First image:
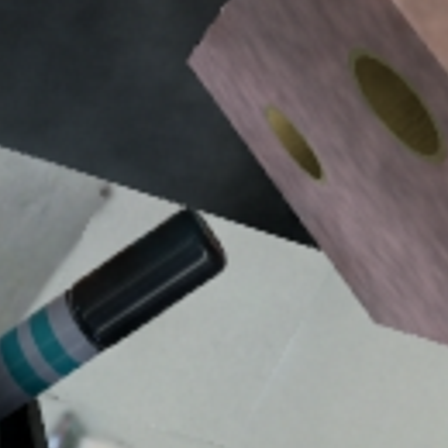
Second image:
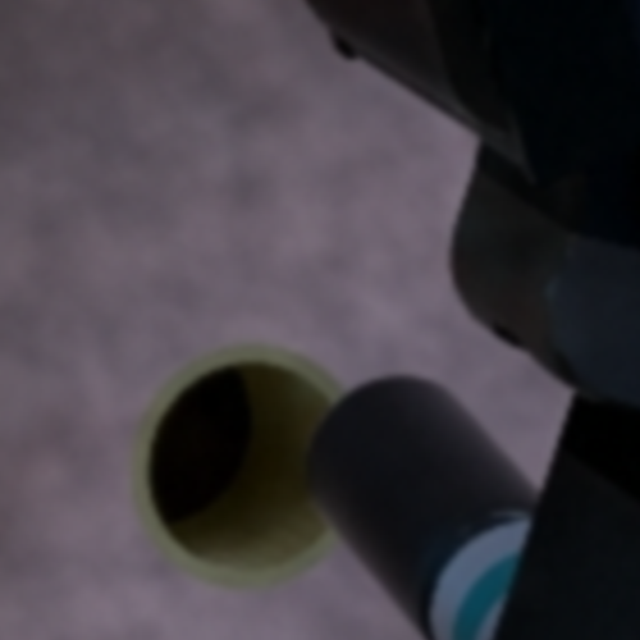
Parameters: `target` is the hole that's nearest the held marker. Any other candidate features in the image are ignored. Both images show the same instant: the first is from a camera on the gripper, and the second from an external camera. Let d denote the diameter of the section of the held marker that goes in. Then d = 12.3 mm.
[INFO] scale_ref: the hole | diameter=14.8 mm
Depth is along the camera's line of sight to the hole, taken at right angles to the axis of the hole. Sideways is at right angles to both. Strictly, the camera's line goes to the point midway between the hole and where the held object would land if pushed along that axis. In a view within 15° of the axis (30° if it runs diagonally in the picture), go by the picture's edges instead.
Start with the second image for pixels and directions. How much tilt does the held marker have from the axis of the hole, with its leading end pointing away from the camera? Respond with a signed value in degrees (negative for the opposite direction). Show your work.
Leading end at [383, 449]
20 mm back along its center line: [484, 567]
If it were straight, that would be at [477, 489]
The difference has a component of 41.2 px away from the camera
At about 14.1 px/mm, that's 41.2 / 14.1 = 2.9 mm
Its tail end leans asin(2.9 / 20) = 8° that way, so its leading end points toward the camera
Final answer: -8

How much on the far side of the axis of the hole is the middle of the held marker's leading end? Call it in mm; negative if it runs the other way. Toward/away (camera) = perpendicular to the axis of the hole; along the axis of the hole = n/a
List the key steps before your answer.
The second image: leading end at [383, 449], hole at [249, 466]
The first image: leading end at [210, 234], hole at [294, 144]
Let g be the gap along the axis, d the offset away from the second image's camera, and s the offset downward in the second image
s ≈ -4.7 mm
In the second image it looks 7.9 mm out along the axis: 0.33 g + 0.94 d + 0.01 s = 7.9
In the first image it looks 20.5 mm out along the axis: 0.97 g + 0.16 d + 0.19 s = 20.5
Solving: g = 21.9 mm, d = 0.8 mm
Final answer: 0.8

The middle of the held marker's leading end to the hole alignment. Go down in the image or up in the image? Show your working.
Leading end at [383, 449], hole at [249, 466]
Gap along the axis ≈ 22.0 mm
Pushed straight in, it lands at [285, 408]
Its miss has a component of 67.6 px up in the image
Scale that way ≈ 14.25 px/mm
Offset = 67.6 / 14.25 = 4.7 mm
Final answer: Down

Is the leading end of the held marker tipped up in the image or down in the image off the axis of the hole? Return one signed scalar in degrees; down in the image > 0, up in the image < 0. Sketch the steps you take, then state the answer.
Leading end at [383, 449]
20 mm back along its center line: [484, 567]
If it were straight, that would be at [477, 489]
The difference has a component of 69.1 px down in the image
At about 15.03 px/mm, that's 69.1 / 15.03 = 4.6 mm
Its tail end leans asin(4.6 / 20) = 13° that way, so its leading end points up in the image
Final answer: -13

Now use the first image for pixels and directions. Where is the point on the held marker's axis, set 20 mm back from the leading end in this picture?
[114, 299]

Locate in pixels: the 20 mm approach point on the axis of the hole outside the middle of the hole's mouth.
[205, 210]

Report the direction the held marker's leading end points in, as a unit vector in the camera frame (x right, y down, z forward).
[0.82, -0.58, -0.06]

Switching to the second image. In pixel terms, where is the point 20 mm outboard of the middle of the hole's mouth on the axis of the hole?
[337, 505]

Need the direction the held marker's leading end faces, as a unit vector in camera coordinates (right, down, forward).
[-0.38, -0.43, 0.82]

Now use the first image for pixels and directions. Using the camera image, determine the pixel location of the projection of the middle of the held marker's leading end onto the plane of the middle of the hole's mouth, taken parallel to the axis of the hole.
[311, 158]
